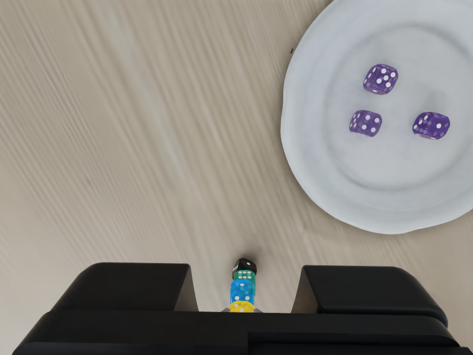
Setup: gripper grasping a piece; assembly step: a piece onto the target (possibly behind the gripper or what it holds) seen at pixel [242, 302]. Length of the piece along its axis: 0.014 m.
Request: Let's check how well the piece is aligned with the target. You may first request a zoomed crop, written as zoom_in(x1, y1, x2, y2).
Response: zoom_in(200, 255, 300, 355)
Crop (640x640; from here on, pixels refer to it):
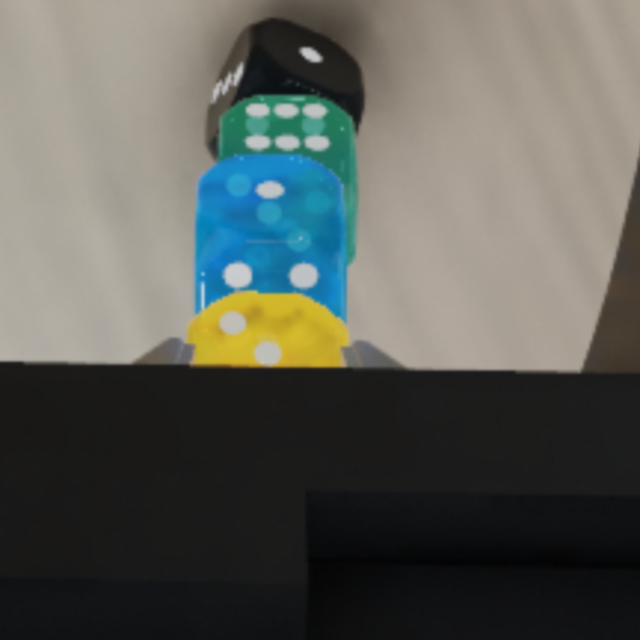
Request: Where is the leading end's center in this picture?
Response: [266, 341]
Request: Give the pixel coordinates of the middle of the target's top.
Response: [271, 305]
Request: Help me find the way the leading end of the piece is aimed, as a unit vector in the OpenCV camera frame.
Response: [0.02, -0.40, 0.91]
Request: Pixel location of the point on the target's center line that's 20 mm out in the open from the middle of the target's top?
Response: [275, 470]
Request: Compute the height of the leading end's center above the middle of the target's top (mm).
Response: 2.6
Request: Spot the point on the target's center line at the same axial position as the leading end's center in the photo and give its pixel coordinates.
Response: [271, 324]
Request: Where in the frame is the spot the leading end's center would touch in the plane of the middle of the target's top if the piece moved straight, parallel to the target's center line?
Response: [266, 322]
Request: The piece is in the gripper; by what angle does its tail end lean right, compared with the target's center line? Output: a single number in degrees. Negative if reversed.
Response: -1
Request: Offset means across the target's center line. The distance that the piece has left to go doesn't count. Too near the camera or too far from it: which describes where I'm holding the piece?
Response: Too far from it.
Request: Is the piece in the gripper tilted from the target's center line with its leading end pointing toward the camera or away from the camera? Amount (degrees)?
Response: 13 degrees toward
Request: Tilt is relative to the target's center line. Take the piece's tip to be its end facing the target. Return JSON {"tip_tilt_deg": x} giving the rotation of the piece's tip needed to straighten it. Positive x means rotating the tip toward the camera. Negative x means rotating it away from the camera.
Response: {"tip_tilt_deg": -13}
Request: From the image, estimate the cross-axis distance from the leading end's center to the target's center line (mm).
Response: 1.8
